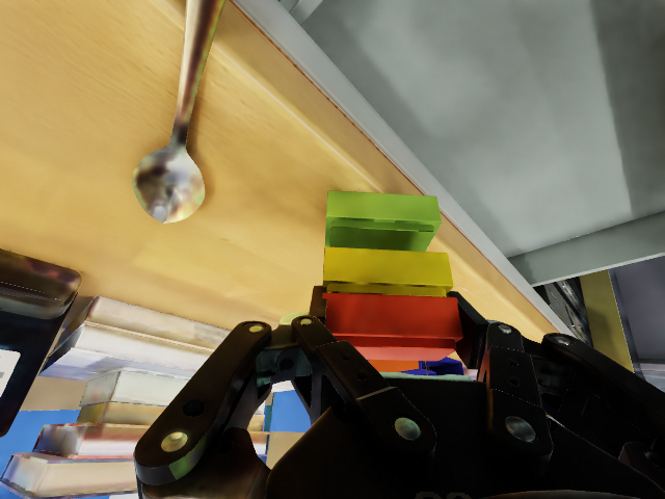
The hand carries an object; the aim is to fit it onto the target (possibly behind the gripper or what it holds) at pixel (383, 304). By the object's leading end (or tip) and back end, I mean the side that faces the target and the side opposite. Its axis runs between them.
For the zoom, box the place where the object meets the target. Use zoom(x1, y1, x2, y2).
zoom(290, 240, 490, 440)
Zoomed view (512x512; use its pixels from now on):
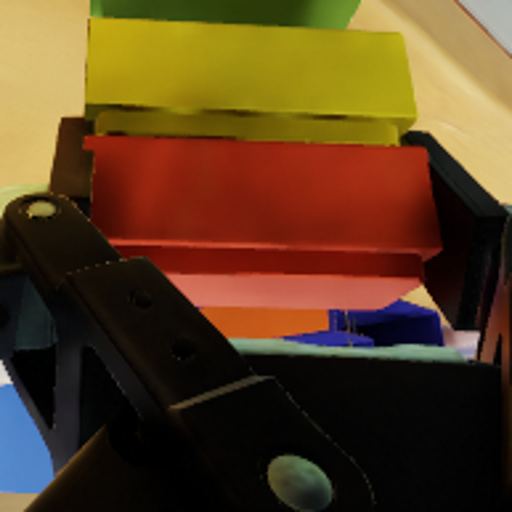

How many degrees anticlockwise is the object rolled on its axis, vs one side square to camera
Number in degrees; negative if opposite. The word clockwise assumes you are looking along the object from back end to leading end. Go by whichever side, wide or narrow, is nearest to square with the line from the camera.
-12

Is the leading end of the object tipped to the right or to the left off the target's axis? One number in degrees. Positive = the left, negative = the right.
+1

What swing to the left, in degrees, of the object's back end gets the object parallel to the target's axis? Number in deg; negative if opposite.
+1

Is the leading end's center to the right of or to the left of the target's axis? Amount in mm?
0 mm

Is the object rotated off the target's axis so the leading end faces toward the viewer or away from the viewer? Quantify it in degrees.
toward, 1°

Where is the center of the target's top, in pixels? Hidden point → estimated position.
[238, 165]

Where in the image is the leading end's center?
[240, 170]

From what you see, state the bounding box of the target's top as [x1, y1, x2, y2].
[91, 132, 407, 195]

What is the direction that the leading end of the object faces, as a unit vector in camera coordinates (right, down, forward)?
[0.02, -0.86, 0.51]

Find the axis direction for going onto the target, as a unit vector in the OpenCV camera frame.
[0.03, -0.85, 0.52]

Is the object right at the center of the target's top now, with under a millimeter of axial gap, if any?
yes

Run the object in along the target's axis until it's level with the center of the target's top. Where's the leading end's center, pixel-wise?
[240, 165]

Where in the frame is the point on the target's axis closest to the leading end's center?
[239, 170]

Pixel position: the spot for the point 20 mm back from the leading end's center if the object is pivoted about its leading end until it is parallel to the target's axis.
[246, 271]
